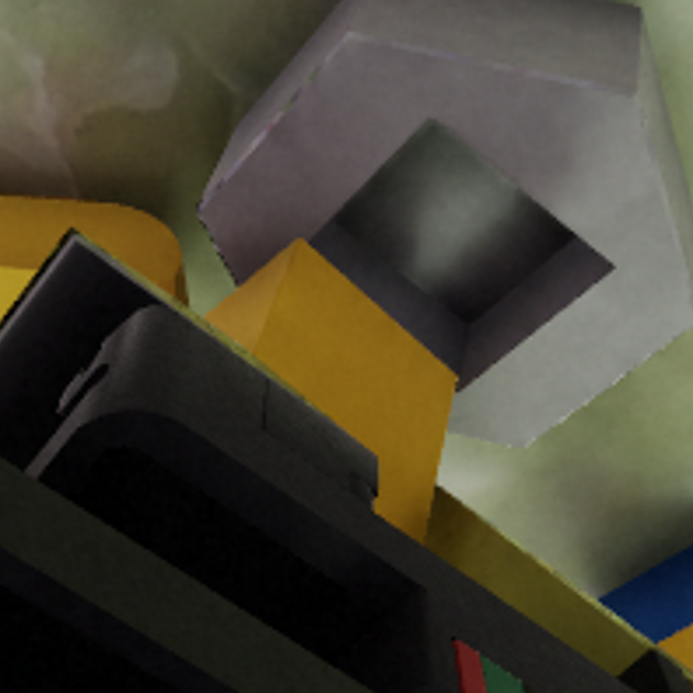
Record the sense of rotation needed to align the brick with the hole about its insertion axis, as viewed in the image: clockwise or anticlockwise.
anticlockwise
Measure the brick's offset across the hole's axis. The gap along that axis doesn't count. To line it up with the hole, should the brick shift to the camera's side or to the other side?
the camera's side
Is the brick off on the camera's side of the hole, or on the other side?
the other side
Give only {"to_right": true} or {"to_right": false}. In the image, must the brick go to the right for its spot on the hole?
{"to_right": true}
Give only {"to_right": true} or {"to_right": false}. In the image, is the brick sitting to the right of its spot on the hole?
{"to_right": false}
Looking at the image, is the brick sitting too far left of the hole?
Yes
